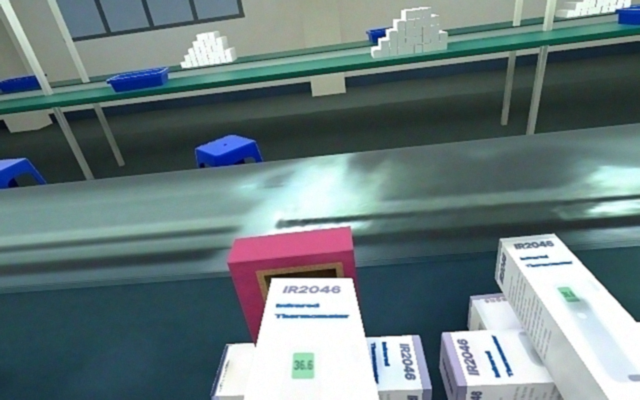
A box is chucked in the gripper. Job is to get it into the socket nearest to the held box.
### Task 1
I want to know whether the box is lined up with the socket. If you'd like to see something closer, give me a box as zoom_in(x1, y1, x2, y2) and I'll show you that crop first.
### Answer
zoom_in(210, 160, 450, 400)
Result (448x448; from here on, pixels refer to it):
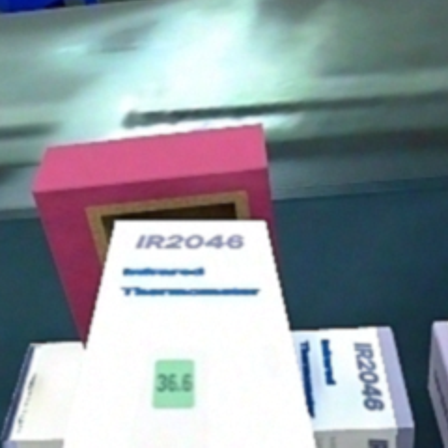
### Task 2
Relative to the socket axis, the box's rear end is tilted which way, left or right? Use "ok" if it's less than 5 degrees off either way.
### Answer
ok
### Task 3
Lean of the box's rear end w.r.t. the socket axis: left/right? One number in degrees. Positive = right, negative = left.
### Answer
1
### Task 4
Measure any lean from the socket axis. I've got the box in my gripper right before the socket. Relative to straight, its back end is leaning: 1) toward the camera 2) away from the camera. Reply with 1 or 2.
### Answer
1
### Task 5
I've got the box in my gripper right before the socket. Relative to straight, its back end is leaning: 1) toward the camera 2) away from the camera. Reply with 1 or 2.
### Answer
1
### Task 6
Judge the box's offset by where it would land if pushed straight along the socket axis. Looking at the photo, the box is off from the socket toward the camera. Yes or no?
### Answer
Yes
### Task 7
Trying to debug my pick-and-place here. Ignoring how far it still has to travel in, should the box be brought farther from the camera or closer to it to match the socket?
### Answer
Farther
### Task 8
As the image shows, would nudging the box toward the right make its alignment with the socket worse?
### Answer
Yes
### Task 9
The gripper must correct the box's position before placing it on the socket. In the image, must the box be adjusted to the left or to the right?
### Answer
To the left
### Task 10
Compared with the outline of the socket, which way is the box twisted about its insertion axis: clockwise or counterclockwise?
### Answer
It's twisted clockwise.
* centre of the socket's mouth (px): (177, 258)
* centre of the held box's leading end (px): (190, 284)
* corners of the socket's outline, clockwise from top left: (100, 215), (234, 202), (248, 298), (126, 310)
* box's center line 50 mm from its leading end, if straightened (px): (185, 431)
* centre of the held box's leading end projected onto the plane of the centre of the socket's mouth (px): (191, 231)
